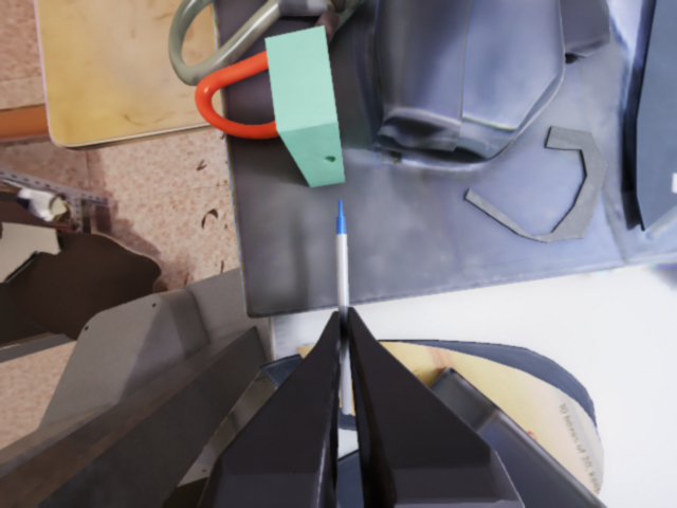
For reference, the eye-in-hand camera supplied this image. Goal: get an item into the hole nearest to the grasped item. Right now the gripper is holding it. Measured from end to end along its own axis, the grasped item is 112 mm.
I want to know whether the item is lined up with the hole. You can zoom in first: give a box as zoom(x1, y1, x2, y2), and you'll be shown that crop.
zoom(280, 150, 420, 290)
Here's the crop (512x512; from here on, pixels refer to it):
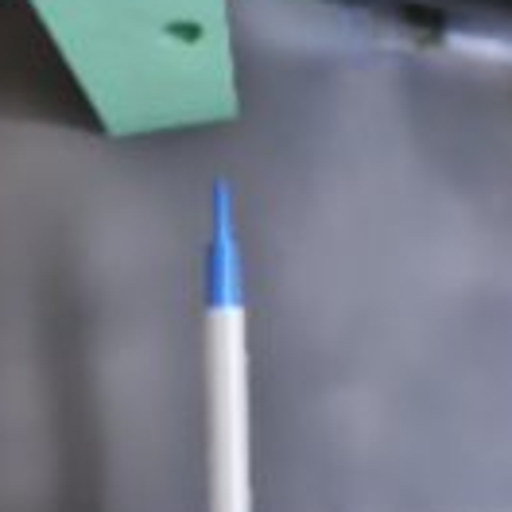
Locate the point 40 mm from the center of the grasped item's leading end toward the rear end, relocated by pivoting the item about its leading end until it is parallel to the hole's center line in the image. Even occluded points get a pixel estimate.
[258, 463]
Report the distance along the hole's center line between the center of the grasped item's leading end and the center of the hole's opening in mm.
21 mm
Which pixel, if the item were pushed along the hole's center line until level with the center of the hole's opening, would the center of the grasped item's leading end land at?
[198, 30]
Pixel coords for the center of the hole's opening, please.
[177, 34]
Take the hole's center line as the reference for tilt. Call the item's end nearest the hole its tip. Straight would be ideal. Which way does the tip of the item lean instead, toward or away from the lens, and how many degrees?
Toward the lens, 4°
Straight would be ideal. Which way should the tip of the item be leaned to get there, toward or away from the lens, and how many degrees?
Away from the lens, 4°
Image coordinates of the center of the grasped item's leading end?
[219, 179]
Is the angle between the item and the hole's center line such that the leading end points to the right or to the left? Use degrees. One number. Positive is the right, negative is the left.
6
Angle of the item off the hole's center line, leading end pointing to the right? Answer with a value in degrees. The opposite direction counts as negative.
6
